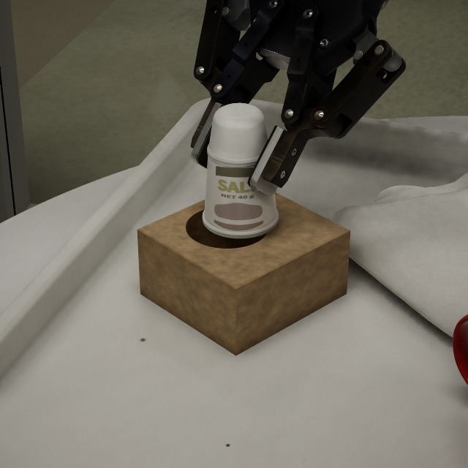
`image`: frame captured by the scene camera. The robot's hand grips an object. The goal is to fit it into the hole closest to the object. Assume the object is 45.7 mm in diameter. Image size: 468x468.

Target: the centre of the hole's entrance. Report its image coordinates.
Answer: (227, 226)
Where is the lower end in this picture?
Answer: (240, 218)
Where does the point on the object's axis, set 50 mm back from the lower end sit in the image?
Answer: (239, 144)
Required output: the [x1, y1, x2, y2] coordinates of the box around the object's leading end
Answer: [202, 199, 278, 239]
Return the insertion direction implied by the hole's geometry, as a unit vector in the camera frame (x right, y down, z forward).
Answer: [0.00, 0.86, 0.52]
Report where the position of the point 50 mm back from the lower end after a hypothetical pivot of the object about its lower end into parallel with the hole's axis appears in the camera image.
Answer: (240, 144)
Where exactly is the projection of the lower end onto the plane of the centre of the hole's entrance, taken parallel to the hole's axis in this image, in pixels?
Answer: (240, 220)
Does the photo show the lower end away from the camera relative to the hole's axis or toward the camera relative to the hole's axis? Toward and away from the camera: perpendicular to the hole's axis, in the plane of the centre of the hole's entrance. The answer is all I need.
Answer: Away
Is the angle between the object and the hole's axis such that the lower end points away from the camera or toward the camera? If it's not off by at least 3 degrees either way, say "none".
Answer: none
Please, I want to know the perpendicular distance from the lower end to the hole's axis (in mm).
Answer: 10.3 mm
